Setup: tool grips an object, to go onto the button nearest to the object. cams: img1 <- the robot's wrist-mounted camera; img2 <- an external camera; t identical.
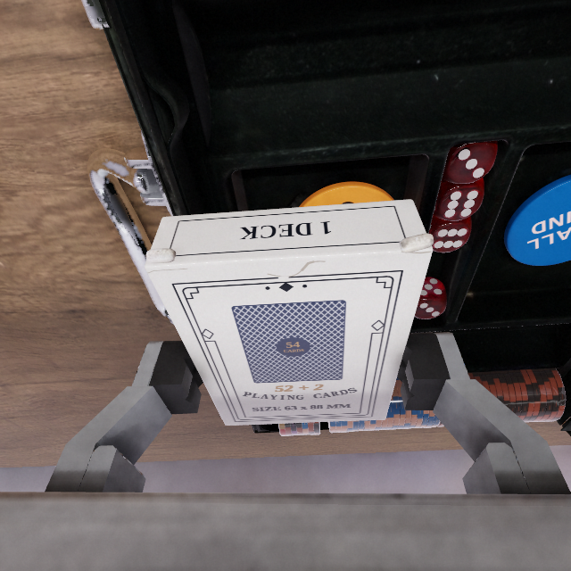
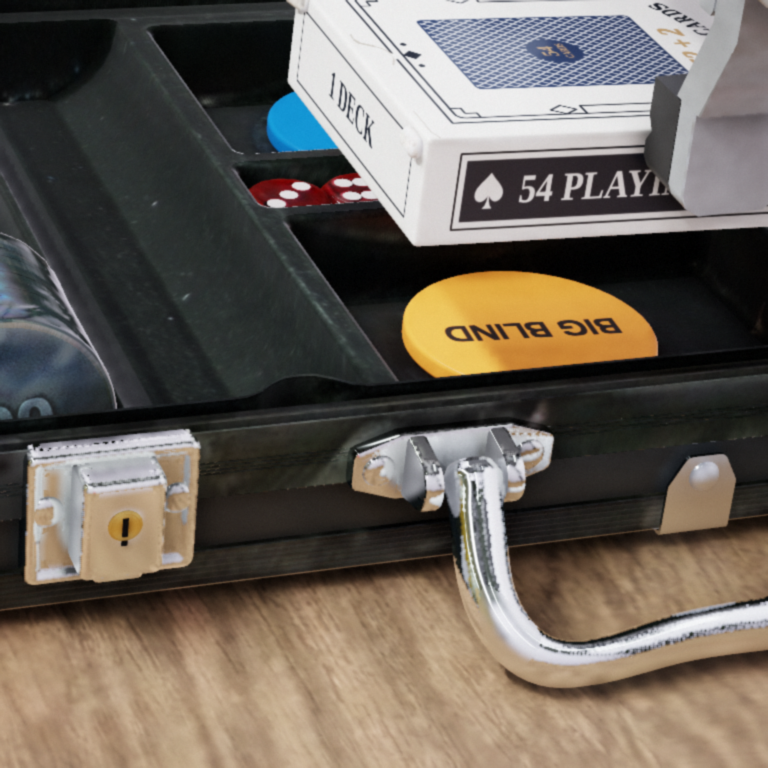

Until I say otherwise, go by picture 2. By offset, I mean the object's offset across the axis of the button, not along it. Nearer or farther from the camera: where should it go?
farther

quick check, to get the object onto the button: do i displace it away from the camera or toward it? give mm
away from the camera, 23.2 mm

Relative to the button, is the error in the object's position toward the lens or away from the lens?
Toward the lens

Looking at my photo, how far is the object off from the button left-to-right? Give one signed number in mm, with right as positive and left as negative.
+5.7 mm

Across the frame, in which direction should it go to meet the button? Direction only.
left
